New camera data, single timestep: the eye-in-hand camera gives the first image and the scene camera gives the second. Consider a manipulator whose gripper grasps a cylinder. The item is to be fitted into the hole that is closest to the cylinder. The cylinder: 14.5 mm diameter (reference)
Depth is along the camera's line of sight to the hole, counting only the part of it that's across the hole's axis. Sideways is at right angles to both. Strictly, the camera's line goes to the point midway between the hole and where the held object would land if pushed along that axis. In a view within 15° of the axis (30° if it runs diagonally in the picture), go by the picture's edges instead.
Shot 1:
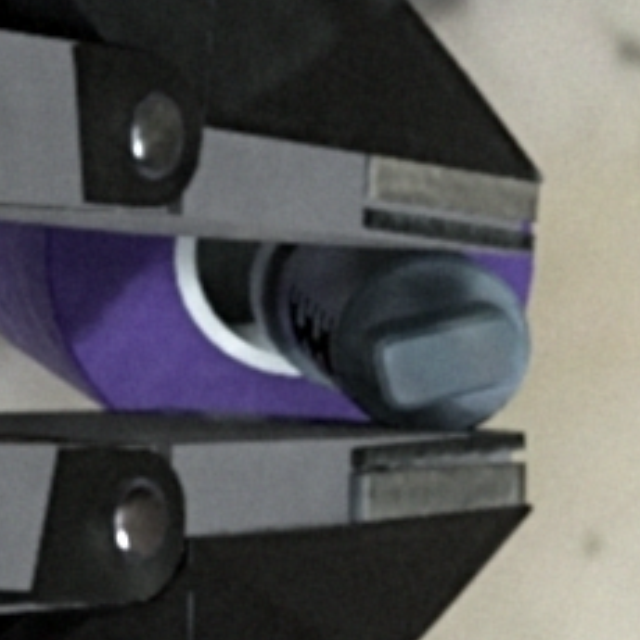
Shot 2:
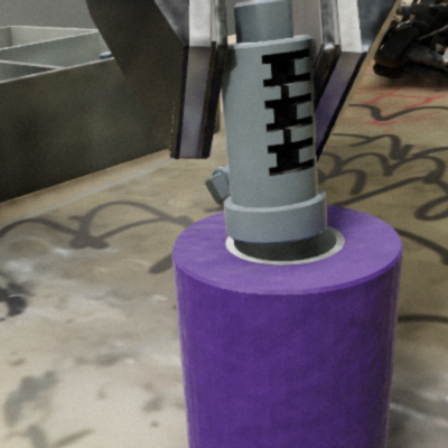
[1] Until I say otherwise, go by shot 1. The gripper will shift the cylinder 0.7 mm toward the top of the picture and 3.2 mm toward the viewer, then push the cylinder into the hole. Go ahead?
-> Not yet. Tilt the cylinder's rear end 4 degrees toward the top of the picture and 5 degrees away from the viewer, pivoting on its leading end. Then make that move, and guide it straight in.
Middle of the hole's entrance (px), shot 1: (306, 257)
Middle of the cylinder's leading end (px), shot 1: (357, 287)
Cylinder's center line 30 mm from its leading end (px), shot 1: (449, 358)
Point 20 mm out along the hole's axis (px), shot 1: (393, 291)
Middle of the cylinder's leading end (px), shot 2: (276, 230)
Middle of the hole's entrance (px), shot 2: (284, 240)
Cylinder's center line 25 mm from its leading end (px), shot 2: (264, 48)
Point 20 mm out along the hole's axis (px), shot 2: (284, 106)
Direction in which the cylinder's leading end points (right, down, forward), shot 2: [0.12, 0.92, 0.38]
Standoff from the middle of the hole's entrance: 2.9 mm
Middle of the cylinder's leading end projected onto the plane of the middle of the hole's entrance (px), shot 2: (276, 248)
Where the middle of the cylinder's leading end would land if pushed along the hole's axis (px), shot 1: (344, 282)
